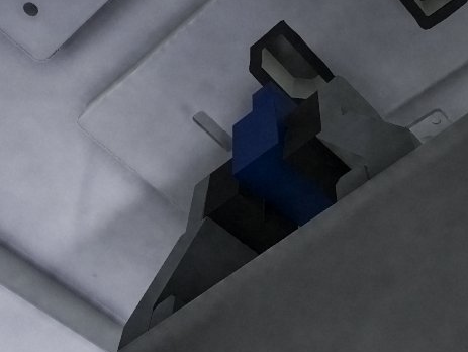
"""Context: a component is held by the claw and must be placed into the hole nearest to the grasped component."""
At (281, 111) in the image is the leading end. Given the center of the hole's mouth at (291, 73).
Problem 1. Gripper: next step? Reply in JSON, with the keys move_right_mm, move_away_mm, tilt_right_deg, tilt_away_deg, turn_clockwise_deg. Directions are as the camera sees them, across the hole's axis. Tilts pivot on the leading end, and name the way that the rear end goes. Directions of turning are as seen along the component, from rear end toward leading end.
{"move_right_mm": 1.1, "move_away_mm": -6.1, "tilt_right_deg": -9, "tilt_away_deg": -3, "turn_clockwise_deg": 0}
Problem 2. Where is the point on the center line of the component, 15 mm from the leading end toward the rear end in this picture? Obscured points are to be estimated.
(286, 152)
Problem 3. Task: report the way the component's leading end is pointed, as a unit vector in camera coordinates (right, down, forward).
[-0.11, -0.58, 0.81]
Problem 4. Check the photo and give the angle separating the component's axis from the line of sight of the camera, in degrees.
36
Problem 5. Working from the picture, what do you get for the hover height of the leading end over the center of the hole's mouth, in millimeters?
8.3
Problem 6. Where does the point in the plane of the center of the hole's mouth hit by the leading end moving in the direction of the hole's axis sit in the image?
(284, 93)
